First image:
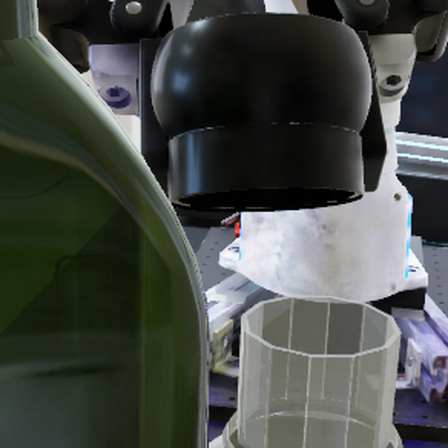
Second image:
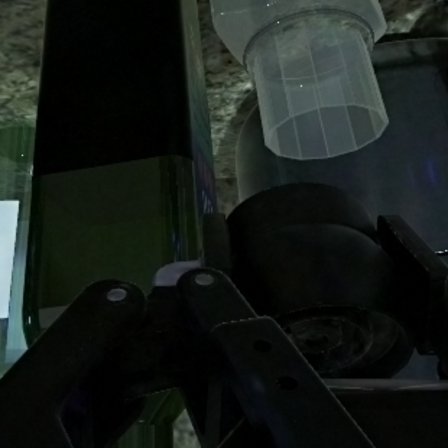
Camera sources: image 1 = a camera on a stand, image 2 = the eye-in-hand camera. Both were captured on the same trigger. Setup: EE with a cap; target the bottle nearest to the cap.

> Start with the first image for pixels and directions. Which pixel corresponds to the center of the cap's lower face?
(267, 201)
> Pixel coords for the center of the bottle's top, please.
(320, 324)
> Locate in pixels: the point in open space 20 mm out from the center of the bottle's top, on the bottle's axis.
(326, 250)
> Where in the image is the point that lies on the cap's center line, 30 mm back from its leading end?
(261, 78)
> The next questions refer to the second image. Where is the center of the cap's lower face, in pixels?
(295, 236)
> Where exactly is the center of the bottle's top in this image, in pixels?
(325, 134)
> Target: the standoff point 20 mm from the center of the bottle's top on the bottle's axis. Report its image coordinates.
(338, 189)
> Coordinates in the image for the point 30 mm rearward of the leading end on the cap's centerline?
(313, 324)
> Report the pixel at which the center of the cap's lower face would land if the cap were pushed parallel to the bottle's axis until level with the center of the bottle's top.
(278, 140)
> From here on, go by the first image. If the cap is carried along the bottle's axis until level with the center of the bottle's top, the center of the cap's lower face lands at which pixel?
(260, 327)
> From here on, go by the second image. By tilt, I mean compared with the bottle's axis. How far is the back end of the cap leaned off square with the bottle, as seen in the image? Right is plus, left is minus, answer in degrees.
3°
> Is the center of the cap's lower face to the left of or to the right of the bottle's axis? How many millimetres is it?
Left, 16 mm
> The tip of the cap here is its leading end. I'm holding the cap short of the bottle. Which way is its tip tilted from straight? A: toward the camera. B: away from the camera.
B
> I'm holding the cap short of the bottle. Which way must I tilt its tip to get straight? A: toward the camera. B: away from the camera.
A
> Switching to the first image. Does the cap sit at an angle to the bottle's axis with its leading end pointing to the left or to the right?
Right
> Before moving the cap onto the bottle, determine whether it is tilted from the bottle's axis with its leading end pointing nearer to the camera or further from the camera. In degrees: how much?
Nearer, 23°
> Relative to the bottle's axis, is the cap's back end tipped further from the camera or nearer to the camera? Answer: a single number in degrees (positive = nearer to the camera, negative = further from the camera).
-23
